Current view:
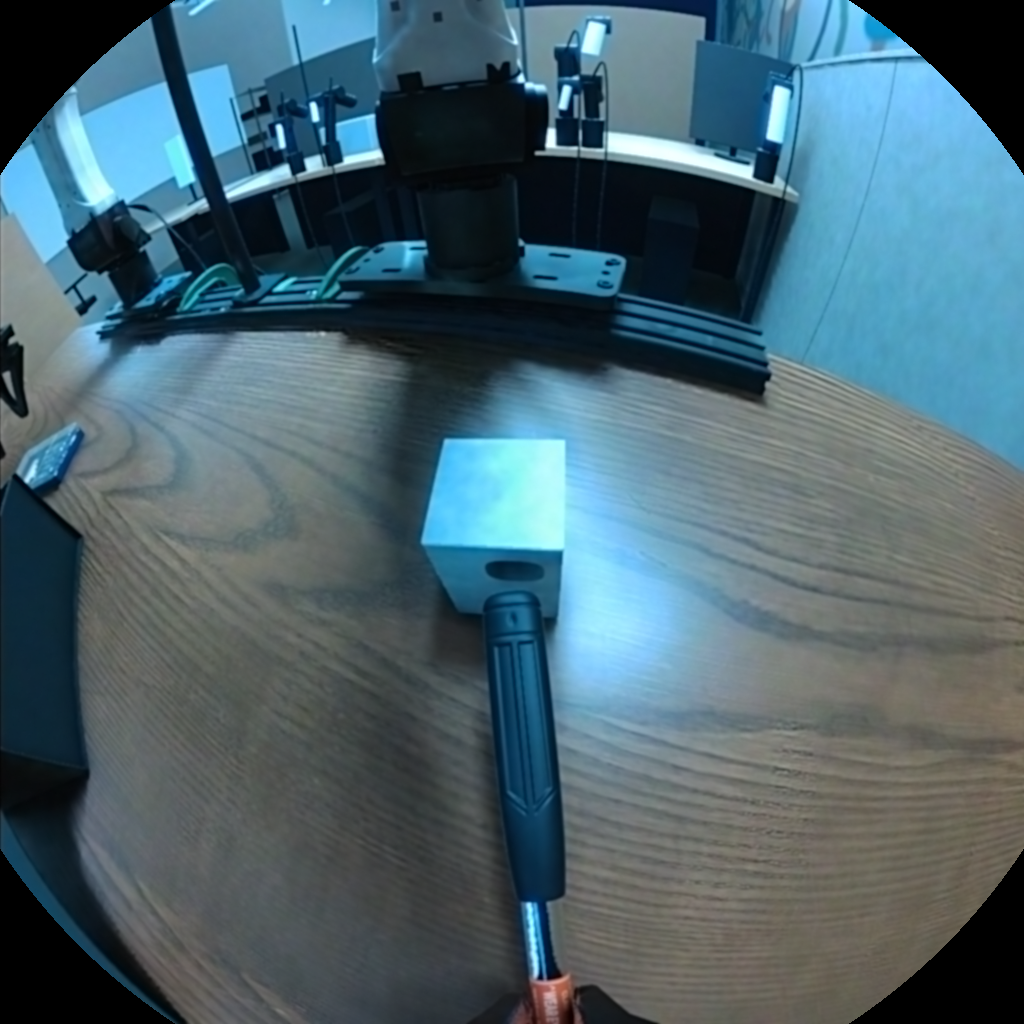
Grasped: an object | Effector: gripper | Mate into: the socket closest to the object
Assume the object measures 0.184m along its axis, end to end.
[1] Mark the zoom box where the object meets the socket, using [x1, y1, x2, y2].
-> [320, 470, 680, 830]
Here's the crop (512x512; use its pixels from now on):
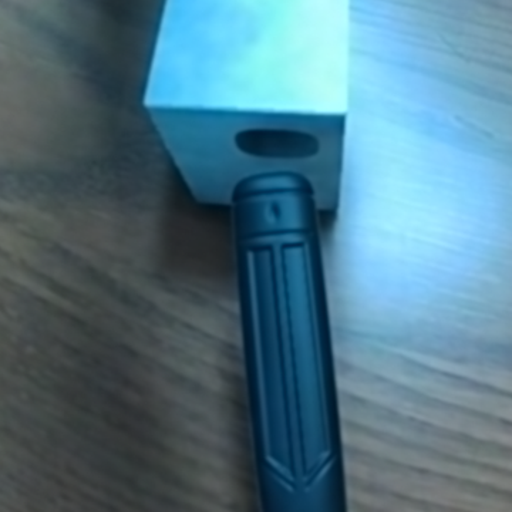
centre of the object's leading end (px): (271, 176)
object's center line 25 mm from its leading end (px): (283, 303)
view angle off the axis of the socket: 65°
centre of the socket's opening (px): (276, 144)
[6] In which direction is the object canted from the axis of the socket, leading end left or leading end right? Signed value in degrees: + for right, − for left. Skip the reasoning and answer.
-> -10
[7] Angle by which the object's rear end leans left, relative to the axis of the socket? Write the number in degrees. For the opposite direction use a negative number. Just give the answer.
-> -10
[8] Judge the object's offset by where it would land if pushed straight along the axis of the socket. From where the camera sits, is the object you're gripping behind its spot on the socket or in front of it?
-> In front
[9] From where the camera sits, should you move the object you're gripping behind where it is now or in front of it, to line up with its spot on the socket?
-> Behind
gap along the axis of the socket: 12.2 mm
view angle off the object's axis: 68°
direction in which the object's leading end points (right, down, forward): [-0.09, -0.83, 0.55]
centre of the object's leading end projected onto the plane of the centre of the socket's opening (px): (276, 121)
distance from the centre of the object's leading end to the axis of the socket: 11.3 mm
